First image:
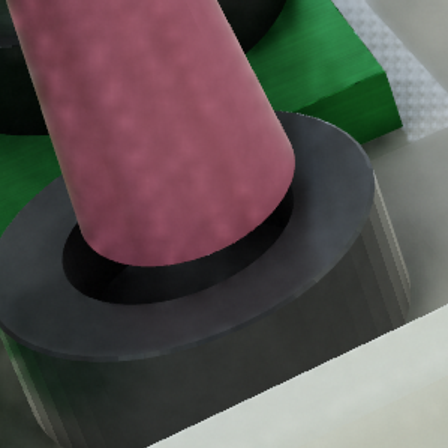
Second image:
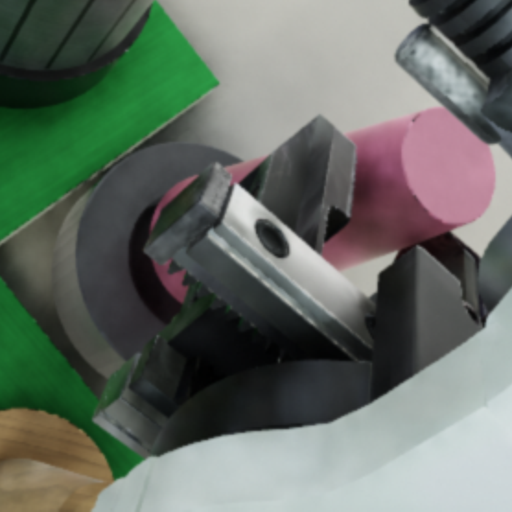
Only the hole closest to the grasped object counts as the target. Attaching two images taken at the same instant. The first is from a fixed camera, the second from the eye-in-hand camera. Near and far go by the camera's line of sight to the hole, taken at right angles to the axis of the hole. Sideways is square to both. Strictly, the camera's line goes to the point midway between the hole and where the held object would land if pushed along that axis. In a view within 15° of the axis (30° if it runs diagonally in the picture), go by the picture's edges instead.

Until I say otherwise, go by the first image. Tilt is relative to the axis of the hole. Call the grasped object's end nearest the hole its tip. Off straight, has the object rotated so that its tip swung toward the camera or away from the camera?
Away from the camera
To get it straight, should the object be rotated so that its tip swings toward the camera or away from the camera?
Toward the camera
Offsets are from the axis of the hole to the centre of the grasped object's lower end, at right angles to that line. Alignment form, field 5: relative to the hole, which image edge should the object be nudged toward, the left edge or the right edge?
Left edge
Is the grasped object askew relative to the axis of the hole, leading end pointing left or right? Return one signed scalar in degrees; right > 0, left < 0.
2
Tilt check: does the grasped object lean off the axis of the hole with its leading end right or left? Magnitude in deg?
2 deg right
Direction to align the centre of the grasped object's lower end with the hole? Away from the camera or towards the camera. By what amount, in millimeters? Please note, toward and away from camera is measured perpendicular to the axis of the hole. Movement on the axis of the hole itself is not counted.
2 mm towards
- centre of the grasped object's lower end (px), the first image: (186, 189)
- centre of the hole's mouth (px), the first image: (177, 228)
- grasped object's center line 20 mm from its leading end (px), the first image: (152, 107)
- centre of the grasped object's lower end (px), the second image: (214, 243)
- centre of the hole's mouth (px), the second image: (199, 260)
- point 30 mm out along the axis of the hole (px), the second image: (244, 235)
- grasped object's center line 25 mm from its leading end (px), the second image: (255, 230)
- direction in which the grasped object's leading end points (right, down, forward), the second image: [-0.49, 0.21, 0.85]
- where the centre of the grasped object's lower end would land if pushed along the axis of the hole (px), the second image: (206, 248)
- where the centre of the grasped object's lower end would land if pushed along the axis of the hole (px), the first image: (196, 215)
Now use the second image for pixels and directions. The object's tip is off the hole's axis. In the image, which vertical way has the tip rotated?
Up
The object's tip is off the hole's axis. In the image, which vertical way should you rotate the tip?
Down
